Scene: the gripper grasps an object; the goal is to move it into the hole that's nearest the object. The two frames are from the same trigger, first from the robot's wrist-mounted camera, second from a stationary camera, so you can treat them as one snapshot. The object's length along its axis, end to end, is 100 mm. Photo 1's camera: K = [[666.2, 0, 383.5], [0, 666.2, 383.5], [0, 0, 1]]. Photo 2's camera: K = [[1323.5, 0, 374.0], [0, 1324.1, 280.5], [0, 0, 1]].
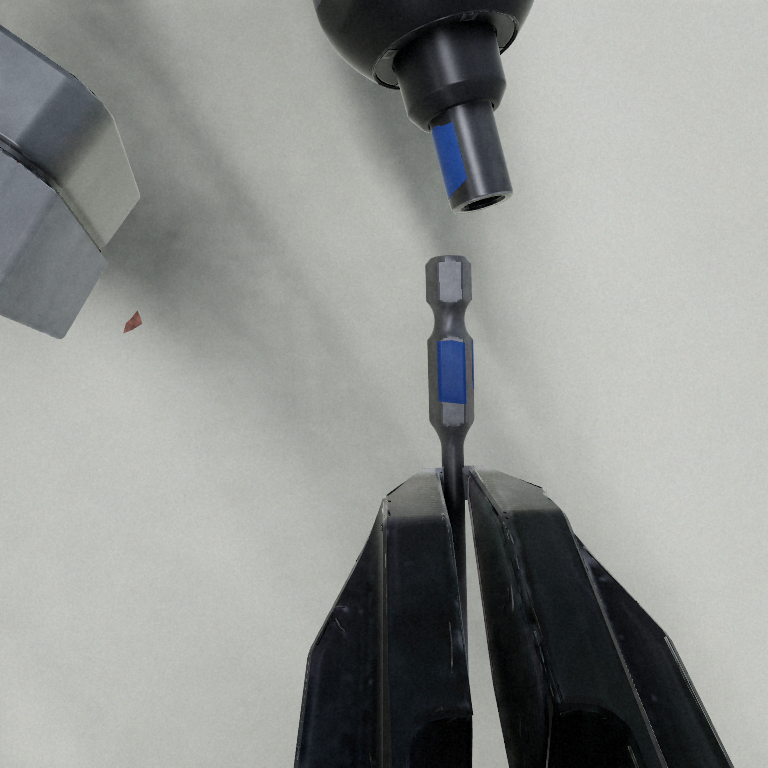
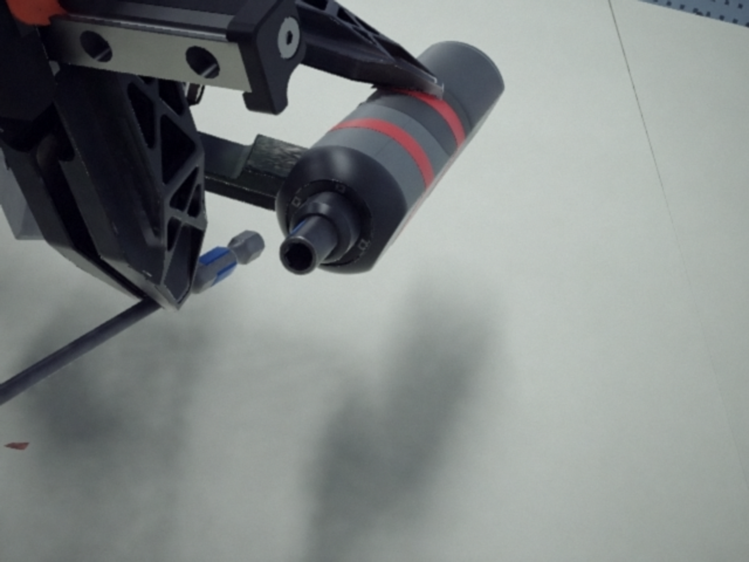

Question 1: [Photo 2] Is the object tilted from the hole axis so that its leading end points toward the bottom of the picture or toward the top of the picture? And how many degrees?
Up, 2°
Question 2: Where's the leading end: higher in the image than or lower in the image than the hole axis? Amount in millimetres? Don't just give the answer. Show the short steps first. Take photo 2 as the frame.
Leading end at (255, 241), hole at (298, 256)
Gap along the axis ≈ 7.5 mm
Pushed straight in, it lands at (266, 231)
Its miss has a component of 21.9 px toward the top of the picture
Scale that way ≈ 3.85 px/mm
Offset = 21.9 / 3.85 = 5.7 mm
So: Higher, 5.7 mm
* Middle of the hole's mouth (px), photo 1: (482, 203)
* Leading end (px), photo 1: (447, 257)
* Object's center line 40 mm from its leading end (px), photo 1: (454, 511)
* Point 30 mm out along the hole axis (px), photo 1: (527, 382)
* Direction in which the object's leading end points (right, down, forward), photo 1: [-0.03, -1.00, -0.08]
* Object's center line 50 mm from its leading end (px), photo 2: (121, 322)
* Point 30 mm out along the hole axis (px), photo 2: (254, 303)
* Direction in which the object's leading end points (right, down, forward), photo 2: [0.48, -0.36, 0.80]
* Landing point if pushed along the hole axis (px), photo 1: (435, 209)
